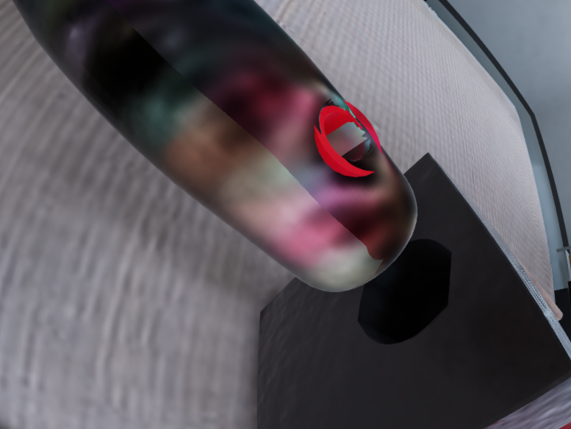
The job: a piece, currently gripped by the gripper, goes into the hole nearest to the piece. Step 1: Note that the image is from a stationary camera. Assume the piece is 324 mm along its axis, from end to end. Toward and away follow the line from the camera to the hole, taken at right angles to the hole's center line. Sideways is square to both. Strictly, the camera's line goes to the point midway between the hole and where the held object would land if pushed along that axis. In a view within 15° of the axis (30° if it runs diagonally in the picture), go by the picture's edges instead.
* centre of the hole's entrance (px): [401, 288]
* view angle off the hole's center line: 49.0°
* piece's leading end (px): [381, 251]
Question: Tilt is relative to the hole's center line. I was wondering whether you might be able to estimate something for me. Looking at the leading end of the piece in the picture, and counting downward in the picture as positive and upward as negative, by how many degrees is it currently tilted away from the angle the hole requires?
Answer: +6.7°
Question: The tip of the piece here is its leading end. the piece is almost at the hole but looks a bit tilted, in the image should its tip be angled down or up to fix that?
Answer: its tip should be angled up.
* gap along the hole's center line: 19 mm
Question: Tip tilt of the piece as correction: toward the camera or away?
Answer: As correction, the tip should be tilted 8.6° away from the camera.
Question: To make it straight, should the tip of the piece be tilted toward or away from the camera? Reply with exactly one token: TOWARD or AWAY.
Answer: AWAY
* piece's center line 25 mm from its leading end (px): [281, 161]
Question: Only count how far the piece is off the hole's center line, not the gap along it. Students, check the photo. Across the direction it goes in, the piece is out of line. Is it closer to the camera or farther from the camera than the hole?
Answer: Closer
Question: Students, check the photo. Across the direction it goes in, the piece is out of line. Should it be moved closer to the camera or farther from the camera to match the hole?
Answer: Farther
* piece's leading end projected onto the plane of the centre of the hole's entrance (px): [436, 291]
